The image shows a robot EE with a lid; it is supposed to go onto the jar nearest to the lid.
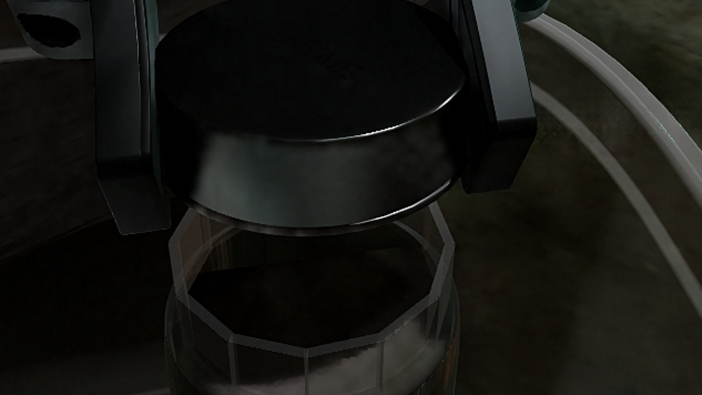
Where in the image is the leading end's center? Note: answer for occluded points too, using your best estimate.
(317, 139)
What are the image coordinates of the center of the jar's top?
(314, 243)
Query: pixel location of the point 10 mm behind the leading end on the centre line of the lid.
(315, 79)
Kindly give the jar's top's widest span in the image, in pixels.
284
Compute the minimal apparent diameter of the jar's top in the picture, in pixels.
203
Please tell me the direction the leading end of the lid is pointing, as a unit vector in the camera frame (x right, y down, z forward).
[-0.06, 0.85, 0.52]
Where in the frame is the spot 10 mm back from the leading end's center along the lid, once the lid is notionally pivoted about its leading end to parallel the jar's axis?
(316, 83)
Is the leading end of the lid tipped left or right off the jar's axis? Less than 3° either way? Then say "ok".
ok
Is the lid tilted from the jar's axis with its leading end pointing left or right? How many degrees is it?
1° right
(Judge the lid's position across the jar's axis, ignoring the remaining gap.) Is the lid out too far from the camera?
Yes
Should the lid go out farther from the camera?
No
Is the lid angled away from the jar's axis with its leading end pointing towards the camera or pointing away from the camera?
towards
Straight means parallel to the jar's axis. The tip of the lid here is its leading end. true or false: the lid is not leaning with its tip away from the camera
true
